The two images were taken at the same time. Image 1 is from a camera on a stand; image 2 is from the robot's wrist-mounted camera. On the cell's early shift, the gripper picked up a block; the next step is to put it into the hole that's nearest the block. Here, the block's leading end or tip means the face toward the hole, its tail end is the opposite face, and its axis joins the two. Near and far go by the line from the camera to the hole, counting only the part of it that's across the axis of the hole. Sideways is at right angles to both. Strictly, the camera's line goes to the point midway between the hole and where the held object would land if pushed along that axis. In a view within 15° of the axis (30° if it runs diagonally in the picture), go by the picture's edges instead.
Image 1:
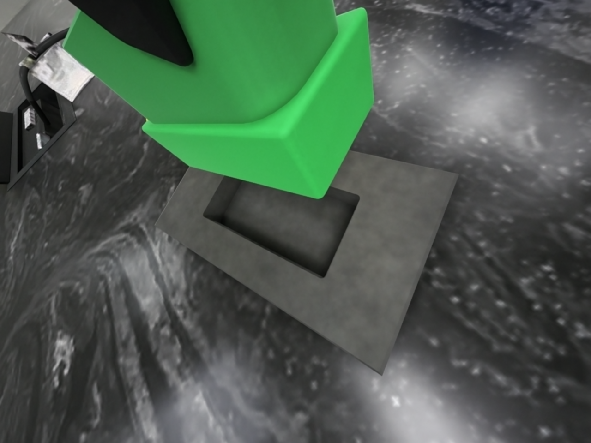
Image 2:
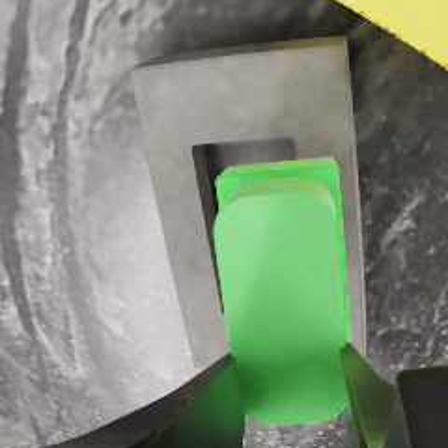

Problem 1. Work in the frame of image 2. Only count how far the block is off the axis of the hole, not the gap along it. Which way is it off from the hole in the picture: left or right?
Right
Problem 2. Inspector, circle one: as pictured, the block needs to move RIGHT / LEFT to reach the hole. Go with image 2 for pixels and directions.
Left
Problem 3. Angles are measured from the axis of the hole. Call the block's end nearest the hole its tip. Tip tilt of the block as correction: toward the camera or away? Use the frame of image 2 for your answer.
As correction, the tip should be tilted 12° toward the camera.
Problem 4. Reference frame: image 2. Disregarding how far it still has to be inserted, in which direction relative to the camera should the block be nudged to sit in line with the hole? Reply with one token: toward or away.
away
